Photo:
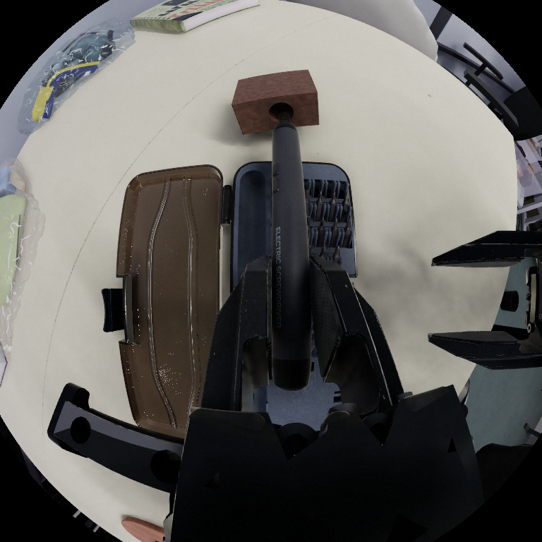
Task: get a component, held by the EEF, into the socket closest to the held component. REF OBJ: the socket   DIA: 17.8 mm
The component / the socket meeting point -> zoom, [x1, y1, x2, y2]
[240, 70, 340, 170]
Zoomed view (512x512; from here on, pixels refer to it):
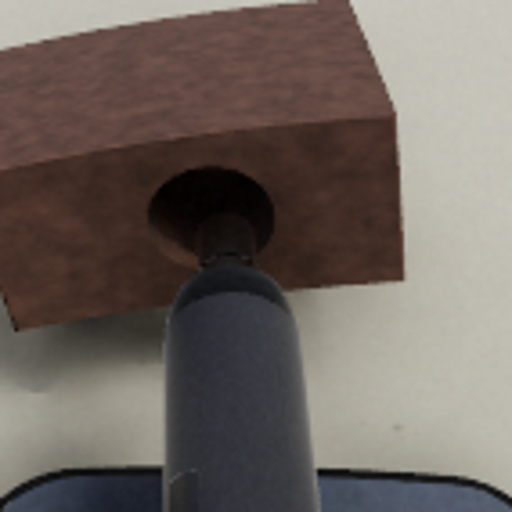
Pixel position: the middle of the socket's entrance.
(210, 220)
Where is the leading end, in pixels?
(225, 232)
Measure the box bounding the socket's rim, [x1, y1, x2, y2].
[146, 166, 274, 270]
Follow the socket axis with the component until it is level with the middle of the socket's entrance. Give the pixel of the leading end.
(224, 215)
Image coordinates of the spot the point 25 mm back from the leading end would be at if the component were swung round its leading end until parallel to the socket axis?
(235, 337)
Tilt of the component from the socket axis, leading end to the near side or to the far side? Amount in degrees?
3° to the near side
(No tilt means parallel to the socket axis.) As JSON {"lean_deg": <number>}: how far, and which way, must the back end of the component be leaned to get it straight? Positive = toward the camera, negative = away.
{"lean_deg": 3}
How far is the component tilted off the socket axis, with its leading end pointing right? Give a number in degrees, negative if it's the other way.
+1
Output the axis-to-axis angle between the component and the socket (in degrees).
3
